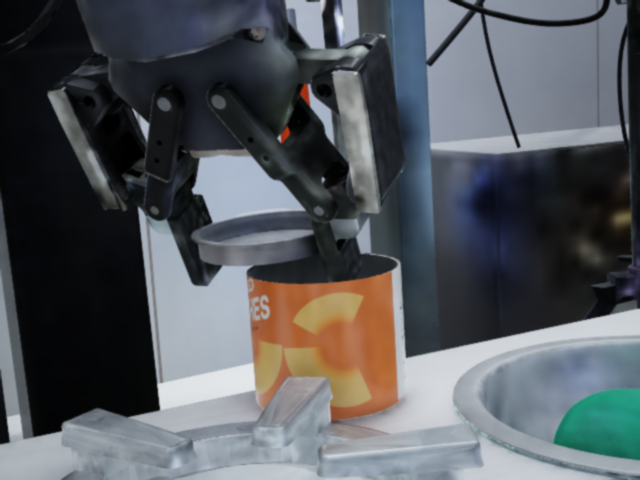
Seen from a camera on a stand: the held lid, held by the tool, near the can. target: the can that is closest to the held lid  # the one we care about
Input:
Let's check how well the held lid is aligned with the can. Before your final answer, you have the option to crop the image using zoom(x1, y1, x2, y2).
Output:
zoom(140, 100, 520, 480)
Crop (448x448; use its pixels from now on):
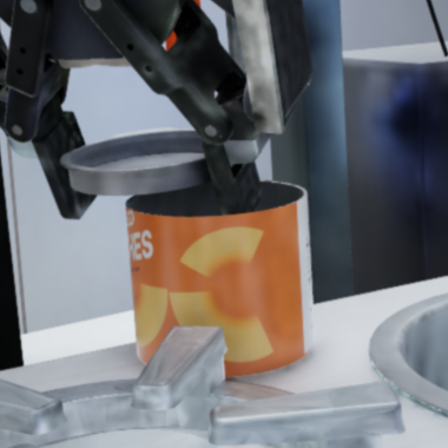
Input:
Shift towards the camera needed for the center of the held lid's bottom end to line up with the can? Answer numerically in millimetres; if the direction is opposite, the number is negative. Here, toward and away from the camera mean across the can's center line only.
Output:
19.3
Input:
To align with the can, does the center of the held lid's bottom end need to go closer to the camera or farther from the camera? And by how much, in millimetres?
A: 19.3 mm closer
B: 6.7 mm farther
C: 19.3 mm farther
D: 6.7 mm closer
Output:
A
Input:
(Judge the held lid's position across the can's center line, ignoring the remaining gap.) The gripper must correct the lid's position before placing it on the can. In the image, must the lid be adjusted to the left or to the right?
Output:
To the right
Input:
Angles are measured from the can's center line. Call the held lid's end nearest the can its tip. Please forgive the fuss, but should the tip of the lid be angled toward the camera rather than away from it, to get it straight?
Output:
Yes
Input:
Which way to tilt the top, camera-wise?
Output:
Away from the camera.
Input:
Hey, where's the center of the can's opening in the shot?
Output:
(216, 197)
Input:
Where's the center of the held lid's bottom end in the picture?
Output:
(152, 173)
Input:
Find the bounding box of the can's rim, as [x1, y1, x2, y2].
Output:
[129, 180, 304, 217]
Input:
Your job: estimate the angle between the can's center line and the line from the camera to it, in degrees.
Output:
79 deg
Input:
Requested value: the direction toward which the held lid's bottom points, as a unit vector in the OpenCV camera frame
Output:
[0.11, 0.97, 0.22]
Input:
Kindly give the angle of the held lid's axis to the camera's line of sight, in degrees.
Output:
77 deg
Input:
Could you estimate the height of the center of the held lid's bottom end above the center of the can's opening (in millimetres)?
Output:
6.8 mm
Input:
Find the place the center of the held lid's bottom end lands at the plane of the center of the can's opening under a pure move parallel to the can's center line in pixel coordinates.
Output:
(153, 191)
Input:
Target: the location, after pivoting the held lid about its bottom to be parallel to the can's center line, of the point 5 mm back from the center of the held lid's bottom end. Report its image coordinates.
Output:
(151, 160)
